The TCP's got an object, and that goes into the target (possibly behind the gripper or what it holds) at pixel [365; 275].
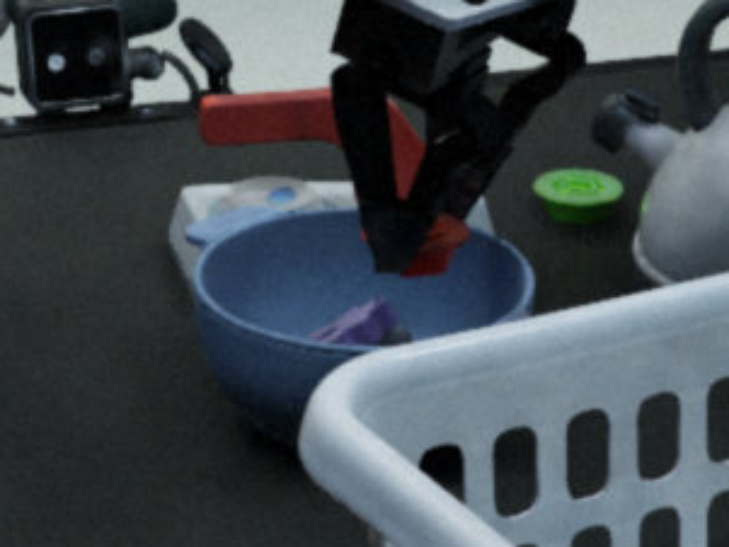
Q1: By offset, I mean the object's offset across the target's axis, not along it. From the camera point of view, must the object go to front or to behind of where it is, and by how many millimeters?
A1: To behind, 15 mm

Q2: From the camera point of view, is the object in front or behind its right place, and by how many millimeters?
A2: In front, 15 mm

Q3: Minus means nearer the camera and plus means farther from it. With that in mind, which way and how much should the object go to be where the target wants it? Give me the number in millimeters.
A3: +15 mm

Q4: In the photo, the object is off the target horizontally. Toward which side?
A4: The right side

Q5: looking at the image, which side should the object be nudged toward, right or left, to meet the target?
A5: left

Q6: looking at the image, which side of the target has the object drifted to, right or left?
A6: right
